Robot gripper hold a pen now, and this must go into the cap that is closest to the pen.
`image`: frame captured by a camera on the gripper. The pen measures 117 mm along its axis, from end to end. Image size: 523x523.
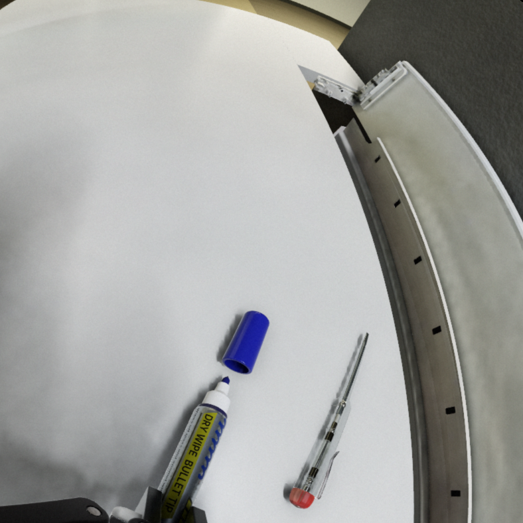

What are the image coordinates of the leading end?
(228, 375)
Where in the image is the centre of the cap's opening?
(236, 366)
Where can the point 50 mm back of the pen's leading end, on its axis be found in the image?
(195, 451)
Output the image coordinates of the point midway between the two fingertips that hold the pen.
(167, 516)
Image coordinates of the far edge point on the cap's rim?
(234, 370)
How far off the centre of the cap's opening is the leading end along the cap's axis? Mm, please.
6.8 mm
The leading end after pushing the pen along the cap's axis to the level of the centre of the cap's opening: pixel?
(232, 366)
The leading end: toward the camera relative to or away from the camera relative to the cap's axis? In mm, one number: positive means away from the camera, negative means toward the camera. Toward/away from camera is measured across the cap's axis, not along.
1.9
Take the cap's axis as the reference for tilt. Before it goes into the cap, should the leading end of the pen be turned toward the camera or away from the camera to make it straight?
toward
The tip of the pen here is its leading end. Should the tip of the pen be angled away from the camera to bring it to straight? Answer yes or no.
no
